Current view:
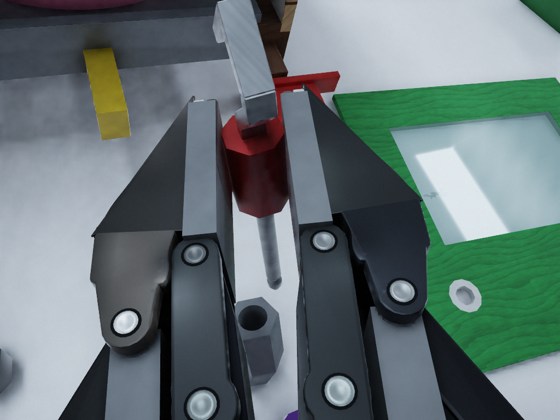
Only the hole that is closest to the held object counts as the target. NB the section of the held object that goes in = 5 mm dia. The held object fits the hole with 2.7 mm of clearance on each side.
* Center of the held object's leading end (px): (275, 287)
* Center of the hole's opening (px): (252, 317)
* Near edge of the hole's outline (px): (254, 330)
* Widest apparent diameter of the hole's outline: 30 px
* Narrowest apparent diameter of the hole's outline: 25 px
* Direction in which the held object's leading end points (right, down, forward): [0.06, 0.61, 0.79]
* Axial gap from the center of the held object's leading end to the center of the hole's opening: 11.0 mm

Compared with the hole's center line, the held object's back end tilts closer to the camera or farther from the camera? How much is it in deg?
Closer, 7°

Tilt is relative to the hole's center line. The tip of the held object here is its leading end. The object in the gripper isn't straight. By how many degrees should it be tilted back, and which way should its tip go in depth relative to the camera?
7°, tip toward the camera

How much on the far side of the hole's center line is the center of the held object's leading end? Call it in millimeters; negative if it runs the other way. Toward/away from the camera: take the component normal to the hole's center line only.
3.2
